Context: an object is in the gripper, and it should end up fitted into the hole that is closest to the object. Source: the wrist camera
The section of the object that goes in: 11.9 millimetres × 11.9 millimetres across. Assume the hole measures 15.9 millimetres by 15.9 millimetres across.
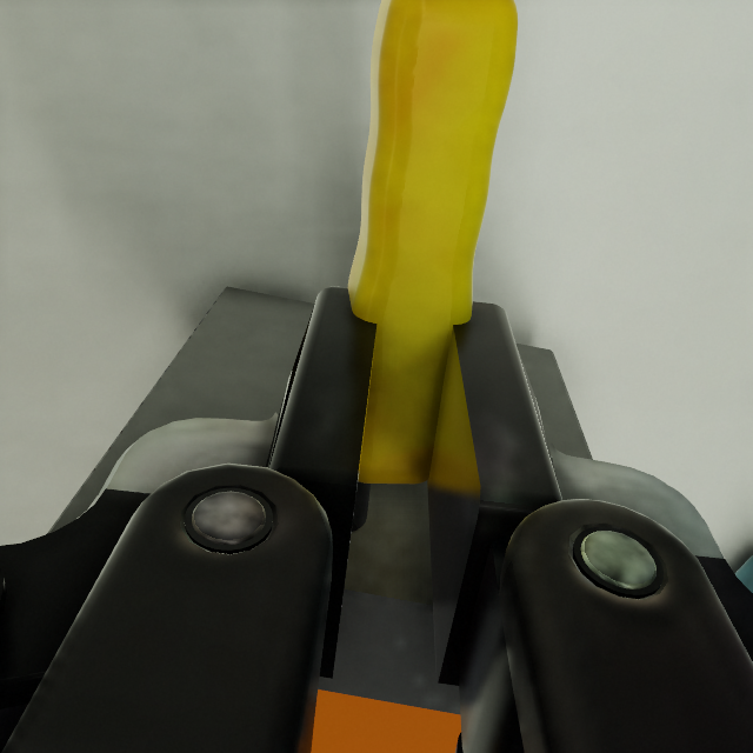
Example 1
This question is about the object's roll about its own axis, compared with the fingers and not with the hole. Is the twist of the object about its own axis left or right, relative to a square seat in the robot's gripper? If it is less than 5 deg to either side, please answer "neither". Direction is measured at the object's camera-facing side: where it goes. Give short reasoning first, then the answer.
Across its leading end, its midline runs from x=343, y=463 to x=427, y=465
Square in the fingers, that would run from x=343, y=459 to x=427, y=468
So it's rolled about 9° right
Final answer: right
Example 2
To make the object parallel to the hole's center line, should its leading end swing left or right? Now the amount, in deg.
left, 4 deg
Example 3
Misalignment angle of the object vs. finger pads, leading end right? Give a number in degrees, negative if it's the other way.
0
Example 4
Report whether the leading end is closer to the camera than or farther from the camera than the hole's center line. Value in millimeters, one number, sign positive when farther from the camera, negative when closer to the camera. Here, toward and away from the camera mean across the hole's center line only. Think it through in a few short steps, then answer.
Leading end at x=385, y=464, hole at x=308, y=485
Gap along the axis ≈ 5.0 mm
Pushed straight in, it lands at x=378, y=495
Its miss has a component of 4.1 px farther from the camera
Scale that way ≈ 4.83 px/mm
Offset = 4.1 / 4.83 = 0.8 mm
Final answer: 0.8
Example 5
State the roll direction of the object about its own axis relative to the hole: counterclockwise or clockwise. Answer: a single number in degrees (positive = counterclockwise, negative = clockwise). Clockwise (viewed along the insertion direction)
10
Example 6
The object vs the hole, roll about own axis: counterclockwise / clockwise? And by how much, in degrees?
counterclockwise, 10 deg
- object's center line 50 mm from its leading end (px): x=446, y=22
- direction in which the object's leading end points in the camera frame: [-0.11, 0.88, 0.47]
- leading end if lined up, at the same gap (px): x=314, y=453
